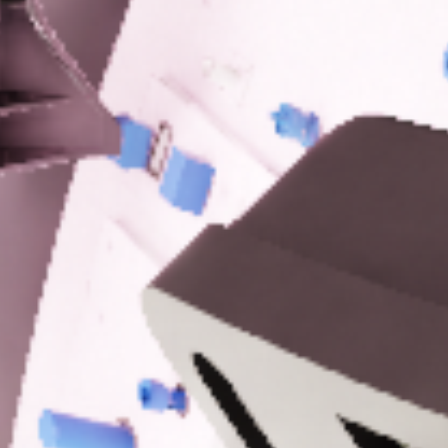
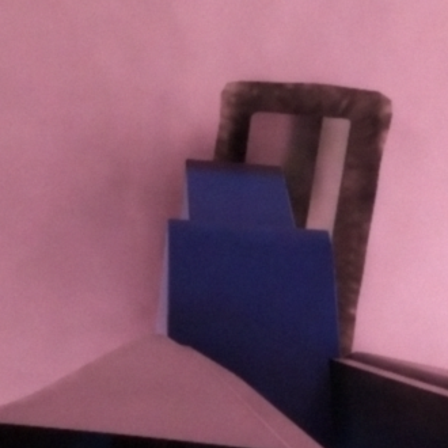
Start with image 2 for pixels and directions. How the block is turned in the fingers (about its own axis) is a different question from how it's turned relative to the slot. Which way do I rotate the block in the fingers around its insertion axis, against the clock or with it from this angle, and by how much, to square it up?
With the clock, 2°
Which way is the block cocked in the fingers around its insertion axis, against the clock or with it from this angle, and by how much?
Against the clock, 2°
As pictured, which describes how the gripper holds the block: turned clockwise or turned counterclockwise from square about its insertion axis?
It's held turned counterclockwise from square.
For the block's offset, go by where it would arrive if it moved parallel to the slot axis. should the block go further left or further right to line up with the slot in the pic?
further right
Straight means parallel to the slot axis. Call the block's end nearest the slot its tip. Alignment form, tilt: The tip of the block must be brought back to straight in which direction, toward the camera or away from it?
The tip must be brought back 7° away from the camera.
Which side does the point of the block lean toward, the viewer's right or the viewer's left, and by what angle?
The viewer's right, 4°
